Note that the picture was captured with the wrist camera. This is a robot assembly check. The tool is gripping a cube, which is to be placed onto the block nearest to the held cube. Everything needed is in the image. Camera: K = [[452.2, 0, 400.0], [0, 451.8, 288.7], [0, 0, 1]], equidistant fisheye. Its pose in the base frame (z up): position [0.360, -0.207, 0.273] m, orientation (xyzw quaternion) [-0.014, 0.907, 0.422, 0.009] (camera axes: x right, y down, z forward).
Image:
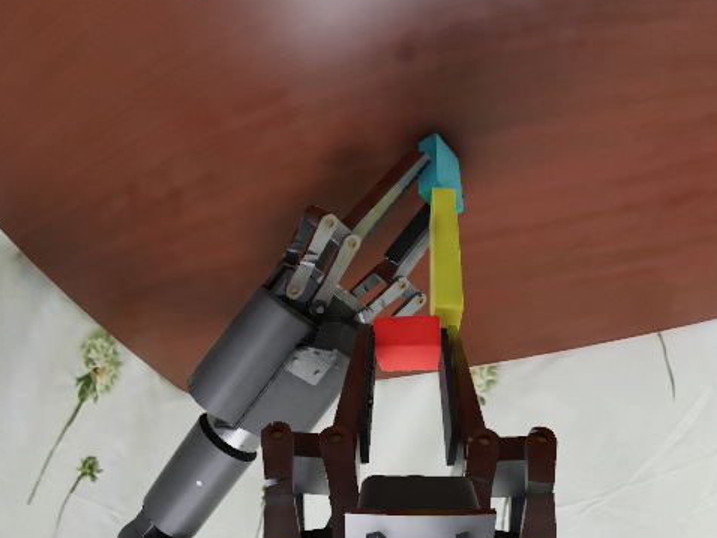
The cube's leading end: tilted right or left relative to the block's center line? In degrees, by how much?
0.0 deg
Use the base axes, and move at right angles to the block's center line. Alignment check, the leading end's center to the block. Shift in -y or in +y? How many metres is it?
-y, 0.001 m
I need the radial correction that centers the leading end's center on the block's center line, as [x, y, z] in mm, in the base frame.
[-17.4, -0.5, 0.0]
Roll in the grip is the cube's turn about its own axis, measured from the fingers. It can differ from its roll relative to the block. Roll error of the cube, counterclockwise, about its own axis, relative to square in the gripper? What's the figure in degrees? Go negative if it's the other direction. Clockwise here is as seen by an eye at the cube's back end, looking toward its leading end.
7.3
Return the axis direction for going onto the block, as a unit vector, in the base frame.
[0.00, 0.00, -1.00]
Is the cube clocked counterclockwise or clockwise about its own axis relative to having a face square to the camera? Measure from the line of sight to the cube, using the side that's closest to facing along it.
Counterclockwise
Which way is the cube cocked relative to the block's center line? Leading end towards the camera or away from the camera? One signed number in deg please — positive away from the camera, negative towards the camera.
-9.4
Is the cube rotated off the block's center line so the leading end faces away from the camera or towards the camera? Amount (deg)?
Towards, 9.4 deg
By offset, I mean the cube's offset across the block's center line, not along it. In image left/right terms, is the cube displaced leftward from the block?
Yes
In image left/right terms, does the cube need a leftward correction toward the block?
No
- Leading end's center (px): (409,329)
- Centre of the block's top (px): (446,325)
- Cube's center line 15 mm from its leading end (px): (409,359)
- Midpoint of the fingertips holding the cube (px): (407,345)
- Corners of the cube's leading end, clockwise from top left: (373,316), (440,313), (442,341), (382,343)
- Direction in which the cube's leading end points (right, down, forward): [0.02, -0.86, 0.51]
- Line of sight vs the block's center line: 54.5 deg
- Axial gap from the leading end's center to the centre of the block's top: 0.003 m
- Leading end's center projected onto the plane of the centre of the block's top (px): (409,324)
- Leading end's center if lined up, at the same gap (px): (446,330)
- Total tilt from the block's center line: 9.4 deg
